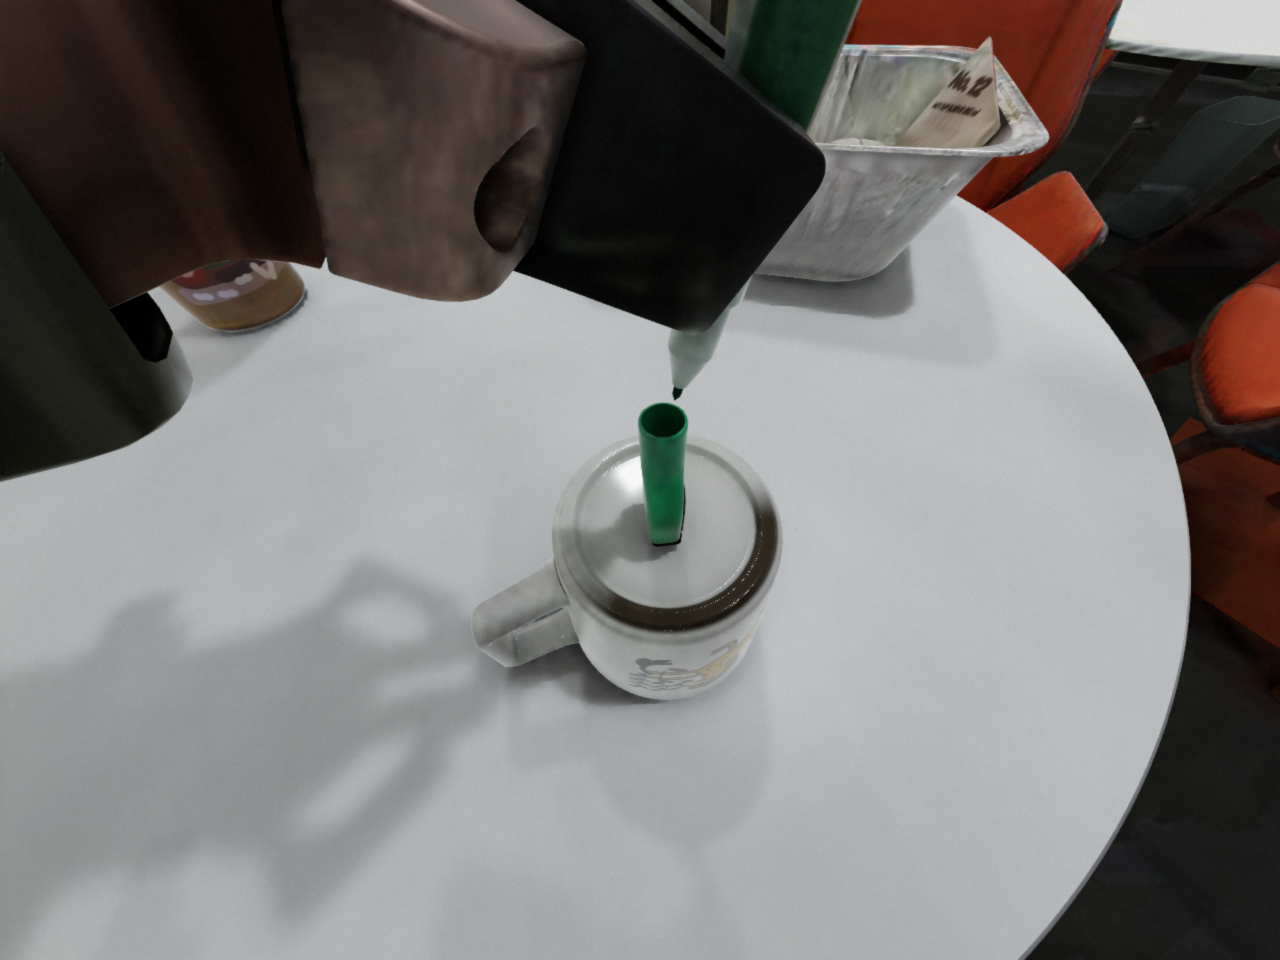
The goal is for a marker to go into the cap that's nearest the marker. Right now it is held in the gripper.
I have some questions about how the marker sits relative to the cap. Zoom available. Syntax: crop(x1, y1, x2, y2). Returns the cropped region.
crop(620, 320, 770, 470)
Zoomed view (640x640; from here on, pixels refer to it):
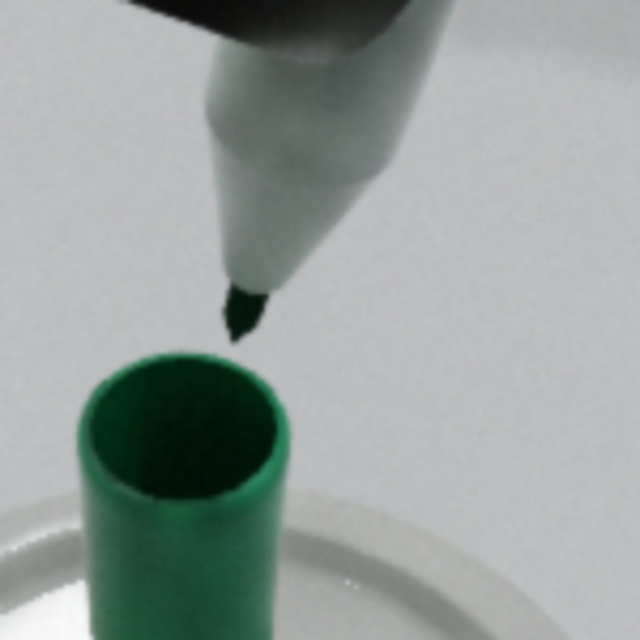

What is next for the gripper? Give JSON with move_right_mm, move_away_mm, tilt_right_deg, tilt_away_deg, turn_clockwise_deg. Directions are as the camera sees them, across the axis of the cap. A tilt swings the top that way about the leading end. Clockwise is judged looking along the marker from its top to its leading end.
{"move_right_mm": -2.2, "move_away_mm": -0.4, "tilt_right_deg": -10, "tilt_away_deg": 2, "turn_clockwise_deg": 0}
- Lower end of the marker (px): (232, 345)
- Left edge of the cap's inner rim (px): (89, 425)
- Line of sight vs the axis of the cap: 41°
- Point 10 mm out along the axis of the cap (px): (185, 279)
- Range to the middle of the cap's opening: 8.4 cm
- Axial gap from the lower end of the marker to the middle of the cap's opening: 5.4 mm
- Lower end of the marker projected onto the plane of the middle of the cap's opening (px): (229, 421)
